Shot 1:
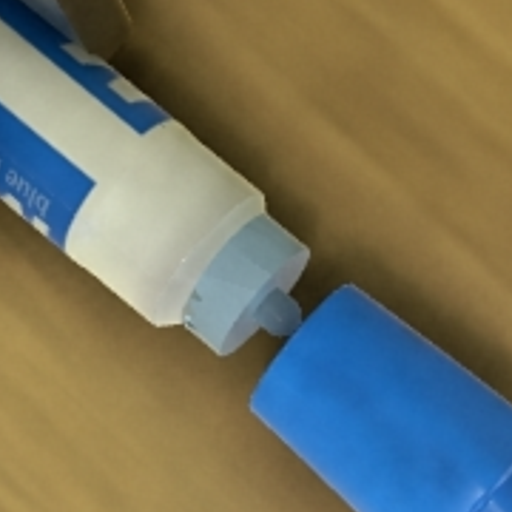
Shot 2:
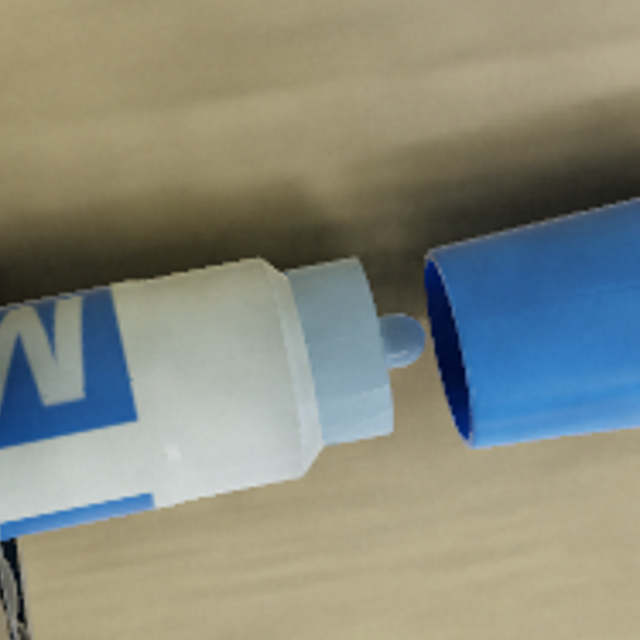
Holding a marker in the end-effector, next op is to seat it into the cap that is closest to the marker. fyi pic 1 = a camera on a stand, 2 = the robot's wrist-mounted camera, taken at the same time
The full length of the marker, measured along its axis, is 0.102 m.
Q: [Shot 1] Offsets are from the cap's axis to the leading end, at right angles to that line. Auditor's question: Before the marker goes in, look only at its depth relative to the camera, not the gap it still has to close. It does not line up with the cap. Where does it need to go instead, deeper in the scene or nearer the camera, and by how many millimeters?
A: Nearer the camera, 1.1 mm
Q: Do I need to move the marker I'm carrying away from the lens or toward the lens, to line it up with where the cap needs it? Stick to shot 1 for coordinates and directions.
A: I need to move it toward the lens.
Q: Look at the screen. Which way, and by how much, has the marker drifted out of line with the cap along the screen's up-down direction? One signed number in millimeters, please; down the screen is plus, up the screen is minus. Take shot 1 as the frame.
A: -1.1 mm
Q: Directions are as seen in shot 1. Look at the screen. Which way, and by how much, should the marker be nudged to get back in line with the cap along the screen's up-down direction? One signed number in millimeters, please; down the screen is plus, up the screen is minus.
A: +1.1 mm
